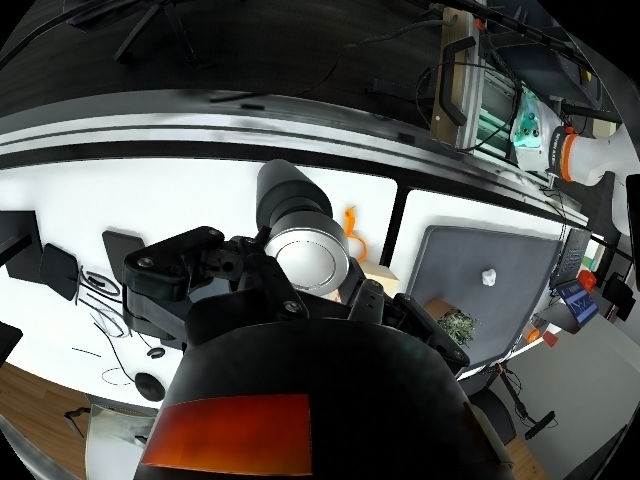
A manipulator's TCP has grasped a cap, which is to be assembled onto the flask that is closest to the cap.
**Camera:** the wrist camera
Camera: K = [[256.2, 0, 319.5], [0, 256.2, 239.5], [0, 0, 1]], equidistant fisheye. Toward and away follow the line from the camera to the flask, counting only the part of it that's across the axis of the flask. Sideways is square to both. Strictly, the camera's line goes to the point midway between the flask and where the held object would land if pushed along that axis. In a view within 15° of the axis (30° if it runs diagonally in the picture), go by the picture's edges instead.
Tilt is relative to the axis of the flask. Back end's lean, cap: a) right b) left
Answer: b
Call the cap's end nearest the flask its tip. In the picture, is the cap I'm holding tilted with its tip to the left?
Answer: No
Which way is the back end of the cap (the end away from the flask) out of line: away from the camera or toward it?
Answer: Away from the camera
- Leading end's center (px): (307, 247)
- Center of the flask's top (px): (302, 235)
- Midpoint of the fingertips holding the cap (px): (305, 252)
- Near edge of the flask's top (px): (290, 207)
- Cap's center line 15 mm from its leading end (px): (305, 260)
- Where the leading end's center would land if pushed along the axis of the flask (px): (302, 235)
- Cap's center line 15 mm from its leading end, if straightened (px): (312, 256)
